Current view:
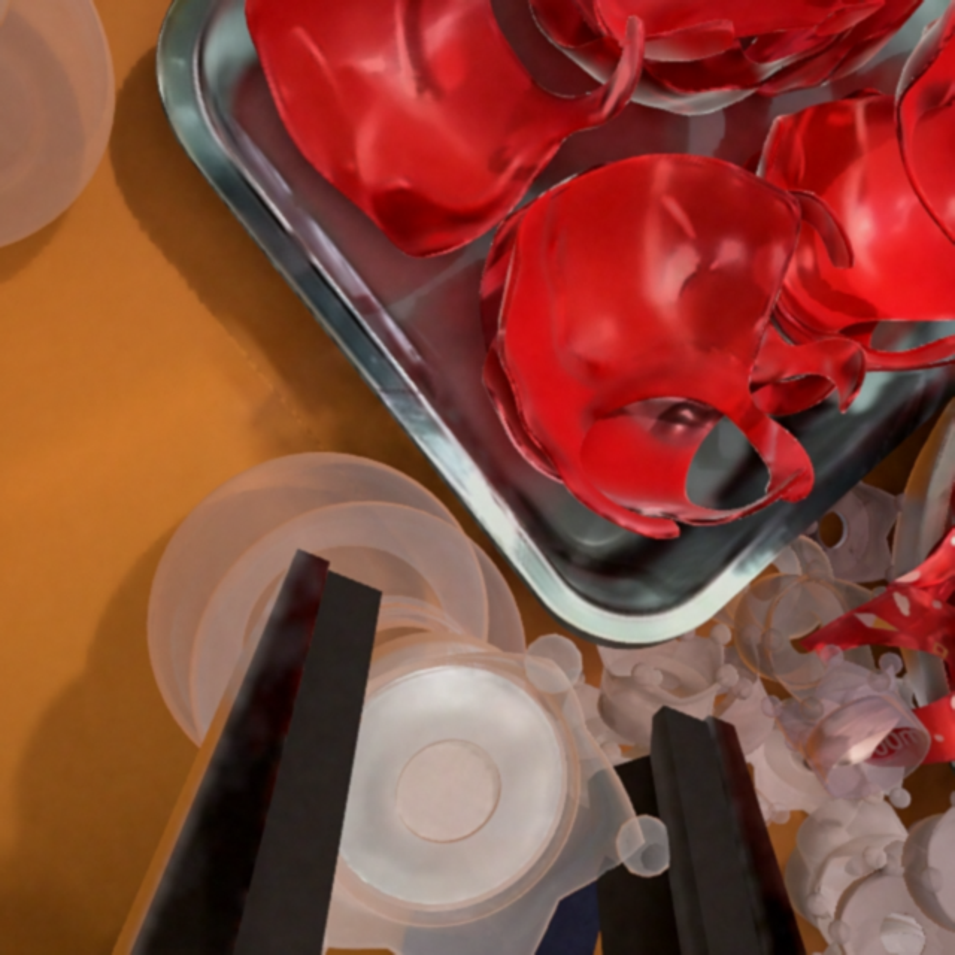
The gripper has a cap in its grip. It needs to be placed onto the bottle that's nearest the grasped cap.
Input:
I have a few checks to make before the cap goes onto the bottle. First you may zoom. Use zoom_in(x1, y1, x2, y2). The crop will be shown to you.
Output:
zoom_in(180, 450, 680, 950)
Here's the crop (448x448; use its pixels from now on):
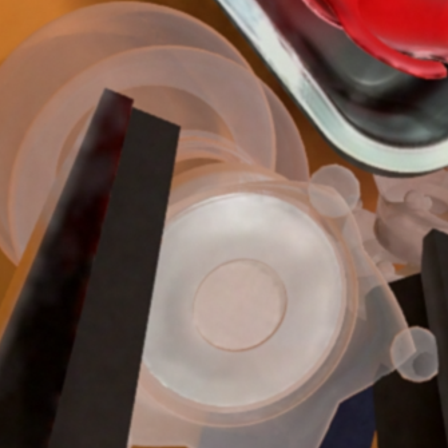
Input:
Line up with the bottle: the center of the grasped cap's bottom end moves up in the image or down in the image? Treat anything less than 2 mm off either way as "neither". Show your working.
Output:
Leading end at (224, 271), bottle at (196, 235)
Gap along the axis ≈ 28.6 mm
Pushed straight on, it lands at (190, 228)
Its miss has a component of 7.3 px up in the image
Scale that way ≈ 4.76 px/mm
Offset = 7.3 / 4.76 = 1.5 mm
=> neither
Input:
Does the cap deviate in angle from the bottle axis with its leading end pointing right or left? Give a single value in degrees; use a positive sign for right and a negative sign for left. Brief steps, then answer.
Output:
Leading end at (224, 271)
30 mm back along its center line: (261, 351)
If it were straight, that would be at (279, 338)
The difference has a component of 18.2 px left
At about 6.97 px/mm, that's 18.2 / 6.97 = 2.6 mm
Its back end leans asin(2.6 / 30) = 5° that way, so its leading end points right
=> 5
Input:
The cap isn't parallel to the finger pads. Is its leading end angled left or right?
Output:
Right
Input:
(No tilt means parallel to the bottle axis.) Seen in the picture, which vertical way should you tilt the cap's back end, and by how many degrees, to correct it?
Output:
Up, 3°
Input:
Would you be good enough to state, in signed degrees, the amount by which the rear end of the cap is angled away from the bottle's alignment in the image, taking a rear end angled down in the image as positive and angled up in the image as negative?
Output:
+3°
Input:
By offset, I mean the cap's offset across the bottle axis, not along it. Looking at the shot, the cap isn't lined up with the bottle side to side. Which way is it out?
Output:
Left
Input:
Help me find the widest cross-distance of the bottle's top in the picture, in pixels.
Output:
181
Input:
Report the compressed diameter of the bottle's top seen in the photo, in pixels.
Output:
165
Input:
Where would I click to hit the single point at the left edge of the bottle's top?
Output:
(106, 242)
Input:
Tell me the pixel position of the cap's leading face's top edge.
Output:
(225, 161)
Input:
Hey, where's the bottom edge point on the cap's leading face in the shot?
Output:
(224, 378)
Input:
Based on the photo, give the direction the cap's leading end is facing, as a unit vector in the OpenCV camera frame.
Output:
[-0.22, -0.06, 0.97]
